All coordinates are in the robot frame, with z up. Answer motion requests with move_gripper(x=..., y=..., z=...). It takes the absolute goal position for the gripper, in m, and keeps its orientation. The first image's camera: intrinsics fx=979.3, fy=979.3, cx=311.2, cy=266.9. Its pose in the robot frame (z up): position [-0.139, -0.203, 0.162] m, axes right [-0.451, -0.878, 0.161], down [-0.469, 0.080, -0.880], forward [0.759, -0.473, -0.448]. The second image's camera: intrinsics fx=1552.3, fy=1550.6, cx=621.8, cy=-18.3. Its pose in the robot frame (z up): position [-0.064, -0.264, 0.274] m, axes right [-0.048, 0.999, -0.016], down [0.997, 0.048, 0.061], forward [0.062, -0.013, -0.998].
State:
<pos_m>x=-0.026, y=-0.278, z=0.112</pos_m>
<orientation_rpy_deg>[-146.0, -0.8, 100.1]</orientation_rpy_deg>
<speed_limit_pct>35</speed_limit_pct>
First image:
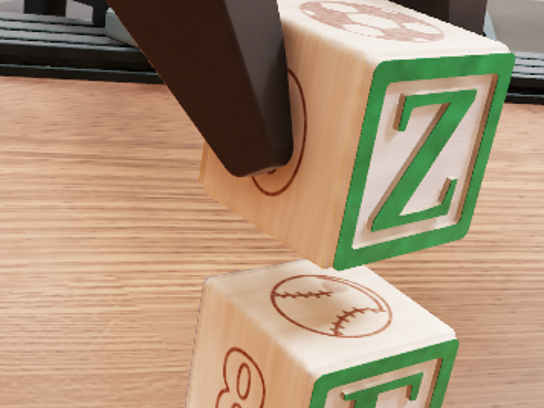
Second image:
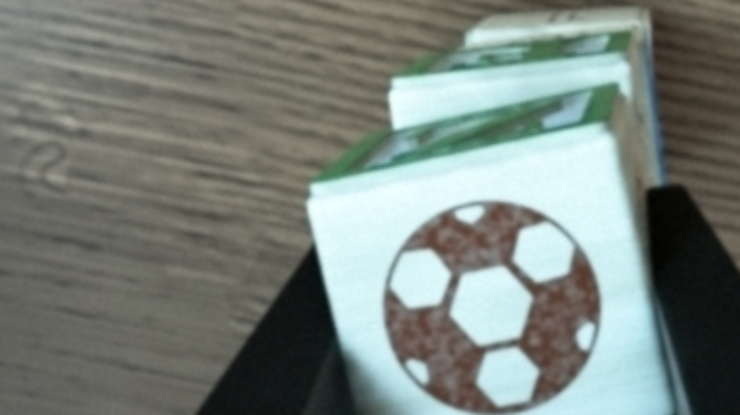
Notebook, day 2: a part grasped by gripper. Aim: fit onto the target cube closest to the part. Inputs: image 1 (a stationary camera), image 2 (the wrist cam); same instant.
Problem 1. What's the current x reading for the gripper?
-0.026
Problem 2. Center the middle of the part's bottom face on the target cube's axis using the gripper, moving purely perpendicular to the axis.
move_gripper(x=-0.029, y=-0.279, z=0.112)
